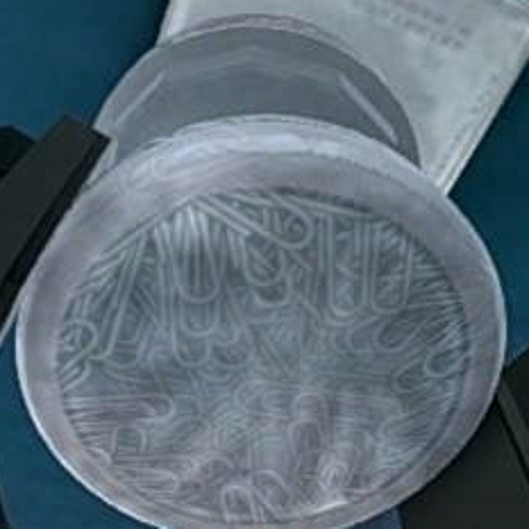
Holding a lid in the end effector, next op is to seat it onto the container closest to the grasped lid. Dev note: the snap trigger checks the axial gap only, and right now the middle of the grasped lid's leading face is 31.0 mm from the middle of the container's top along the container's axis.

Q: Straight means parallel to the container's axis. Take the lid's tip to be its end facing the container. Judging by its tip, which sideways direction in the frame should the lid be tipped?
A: Right
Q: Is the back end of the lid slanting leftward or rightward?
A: It slants rightward.
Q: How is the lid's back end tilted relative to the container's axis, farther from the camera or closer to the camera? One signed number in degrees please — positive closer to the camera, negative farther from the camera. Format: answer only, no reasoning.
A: 12
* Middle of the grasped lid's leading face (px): (261, 344)
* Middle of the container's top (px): (249, 215)
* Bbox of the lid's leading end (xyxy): [34, 116, 482, 500]
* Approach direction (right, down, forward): [-0.02, -0.67, 0.74]
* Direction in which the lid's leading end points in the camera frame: [-0.11, -0.50, 0.86]
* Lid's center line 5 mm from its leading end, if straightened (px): (260, 372)
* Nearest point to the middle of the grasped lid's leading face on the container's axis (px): (239, 344)
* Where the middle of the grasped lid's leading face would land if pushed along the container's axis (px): (267, 215)
